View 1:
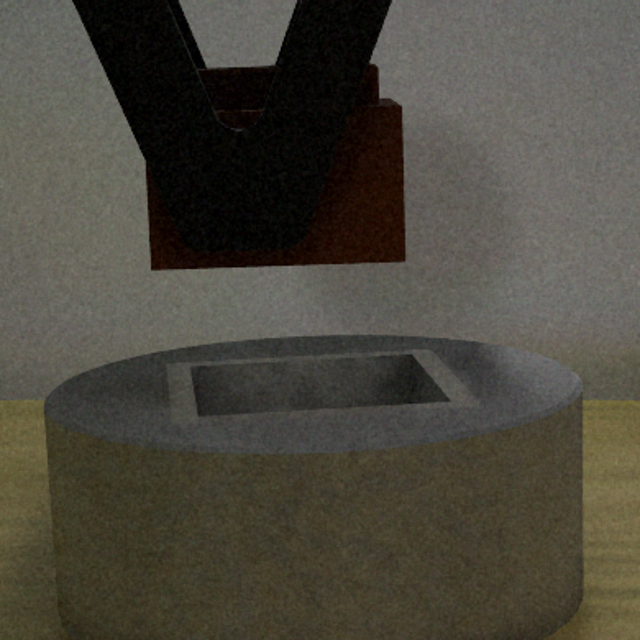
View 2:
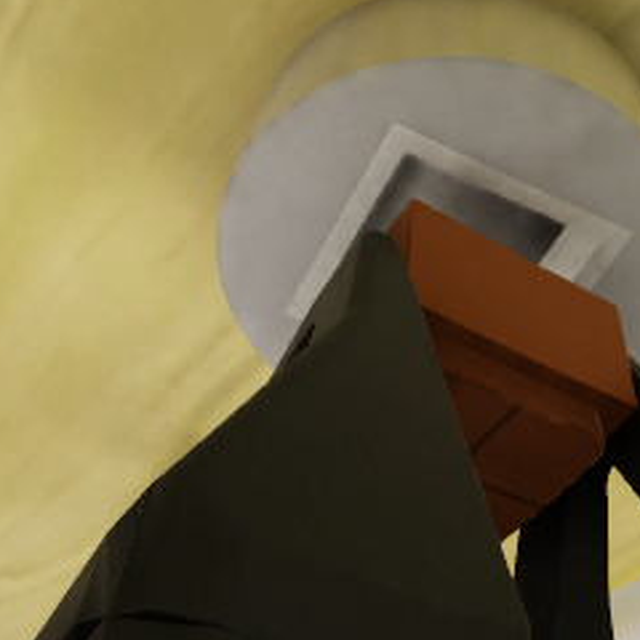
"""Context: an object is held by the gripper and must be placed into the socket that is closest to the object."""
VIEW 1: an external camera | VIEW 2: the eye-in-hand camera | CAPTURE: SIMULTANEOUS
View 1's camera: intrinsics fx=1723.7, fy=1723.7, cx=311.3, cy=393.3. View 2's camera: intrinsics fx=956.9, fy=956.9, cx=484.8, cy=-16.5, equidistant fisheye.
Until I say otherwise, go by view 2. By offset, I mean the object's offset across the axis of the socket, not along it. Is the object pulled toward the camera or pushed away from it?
pulled
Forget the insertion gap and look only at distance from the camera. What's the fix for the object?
Move it away from the camera.
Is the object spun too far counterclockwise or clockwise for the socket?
Clockwise
